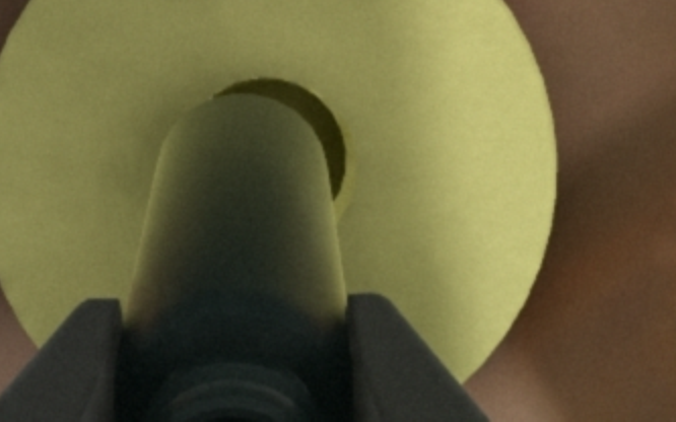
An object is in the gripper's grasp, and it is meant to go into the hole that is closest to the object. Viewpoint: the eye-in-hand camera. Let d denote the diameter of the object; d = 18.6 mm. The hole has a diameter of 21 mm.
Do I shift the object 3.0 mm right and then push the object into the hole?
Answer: Not yet. Swing the object's back end 15° up in the image, pivoting on its leading end. Then make that move, and guide it straight in.
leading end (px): (242, 173)
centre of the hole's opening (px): (267, 166)
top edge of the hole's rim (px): (267, 76)
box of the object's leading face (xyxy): [157, 91, 327, 253]
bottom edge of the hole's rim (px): (267, 256)
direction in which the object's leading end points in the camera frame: [0.00, -0.22, 0.98]
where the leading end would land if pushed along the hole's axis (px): (242, 167)
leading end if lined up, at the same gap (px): (269, 172)
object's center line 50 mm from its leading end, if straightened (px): (241, 214)
